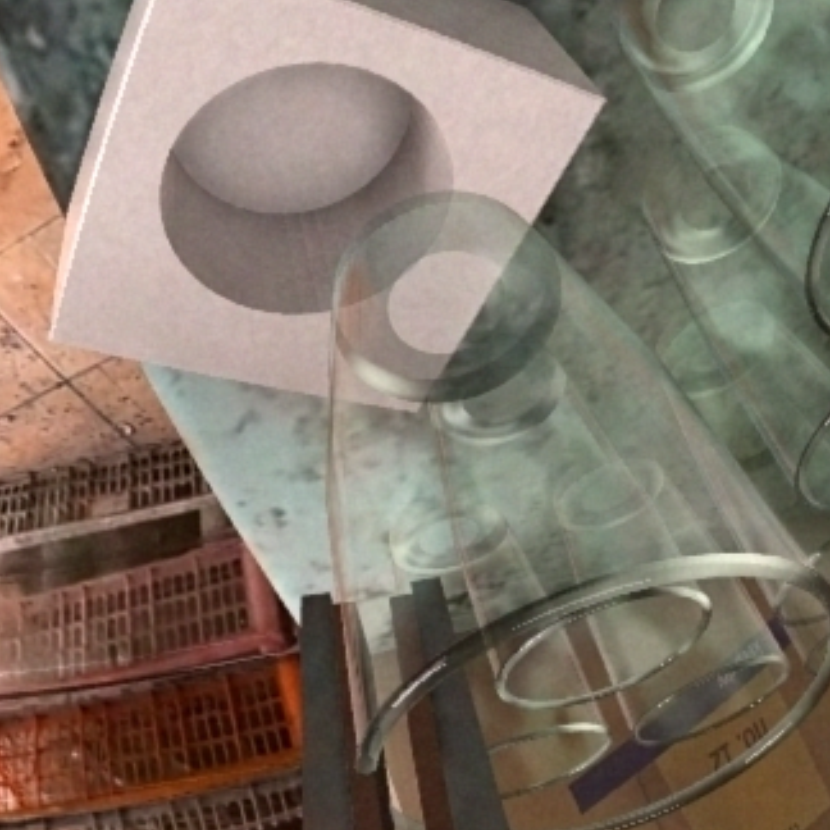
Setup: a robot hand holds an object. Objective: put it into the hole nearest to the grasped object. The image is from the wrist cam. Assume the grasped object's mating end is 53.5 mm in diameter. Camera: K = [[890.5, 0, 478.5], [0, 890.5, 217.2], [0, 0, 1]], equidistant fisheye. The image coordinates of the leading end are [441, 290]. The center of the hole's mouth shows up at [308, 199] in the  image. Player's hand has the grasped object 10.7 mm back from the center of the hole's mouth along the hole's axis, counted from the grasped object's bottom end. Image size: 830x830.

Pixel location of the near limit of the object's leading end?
[414, 194]
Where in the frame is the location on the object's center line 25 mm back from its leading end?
[468, 357]
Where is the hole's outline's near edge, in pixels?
[264, 70]
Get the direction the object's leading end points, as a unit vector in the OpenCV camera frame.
[-0.23, -0.43, 0.87]
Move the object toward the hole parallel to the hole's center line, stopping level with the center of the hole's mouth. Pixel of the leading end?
[429, 259]
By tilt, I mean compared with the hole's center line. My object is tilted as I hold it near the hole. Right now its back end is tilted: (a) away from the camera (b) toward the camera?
b
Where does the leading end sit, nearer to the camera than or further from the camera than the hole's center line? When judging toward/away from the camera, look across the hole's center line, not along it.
Further
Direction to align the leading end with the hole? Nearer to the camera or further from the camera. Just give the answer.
Nearer
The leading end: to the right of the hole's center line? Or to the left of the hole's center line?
Right
